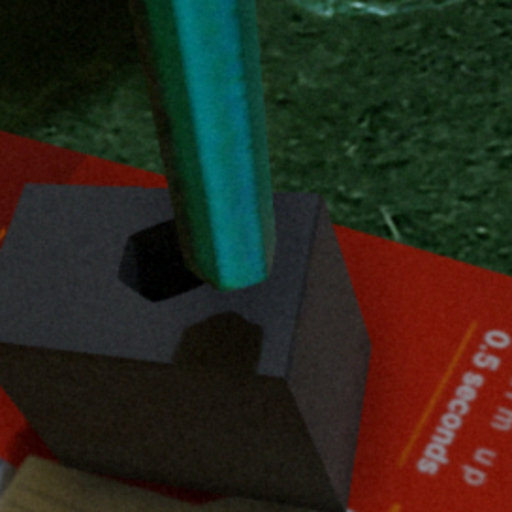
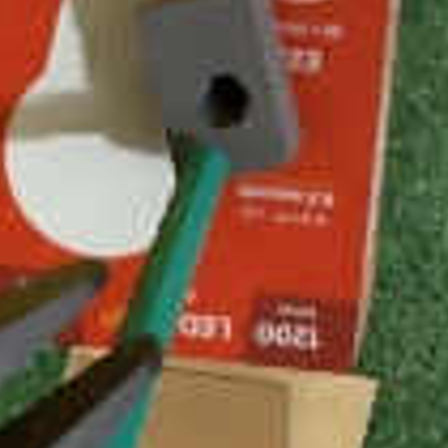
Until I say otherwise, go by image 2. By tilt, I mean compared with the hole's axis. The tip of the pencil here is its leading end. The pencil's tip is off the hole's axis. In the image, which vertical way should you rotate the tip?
Down

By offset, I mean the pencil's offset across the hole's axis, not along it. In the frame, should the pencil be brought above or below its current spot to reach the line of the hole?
Above

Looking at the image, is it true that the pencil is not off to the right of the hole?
Yes

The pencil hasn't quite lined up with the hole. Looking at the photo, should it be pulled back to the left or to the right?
It should be pulled back to the right.
